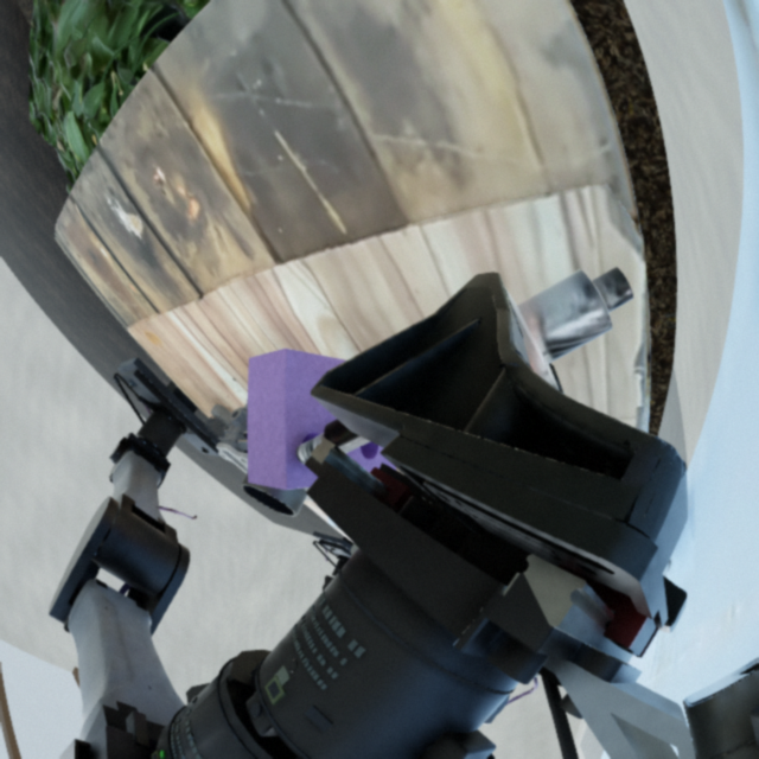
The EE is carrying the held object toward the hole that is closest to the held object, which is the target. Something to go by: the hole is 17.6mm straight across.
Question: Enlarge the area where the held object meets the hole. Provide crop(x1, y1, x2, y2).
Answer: crop(240, 410, 360, 530)
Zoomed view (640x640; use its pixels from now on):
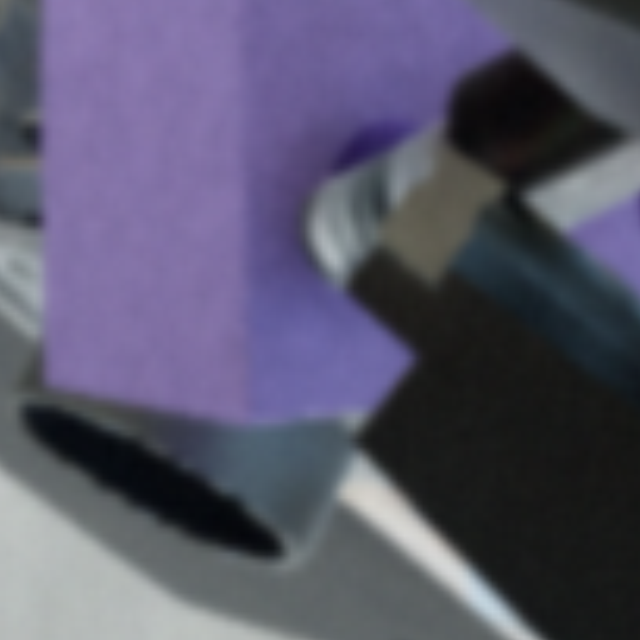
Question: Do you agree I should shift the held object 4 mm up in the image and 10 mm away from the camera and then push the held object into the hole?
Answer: Not yet. Tilt the held object's rear end 22° down in the image and 5° toward the camera, pivoting on its leading end. Then make that move, and push it straight in.
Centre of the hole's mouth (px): [394, 203]
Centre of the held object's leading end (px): [339, 239]
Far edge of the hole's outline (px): [456, 207]
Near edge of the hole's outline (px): [328, 199]
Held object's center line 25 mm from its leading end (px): [522, 146]
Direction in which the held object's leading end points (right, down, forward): [-0.78, 0.45, 0.43]
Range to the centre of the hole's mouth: 21.0 cm
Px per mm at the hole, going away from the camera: 7.2
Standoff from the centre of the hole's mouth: 3 mm
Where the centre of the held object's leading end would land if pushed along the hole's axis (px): [321, 238]
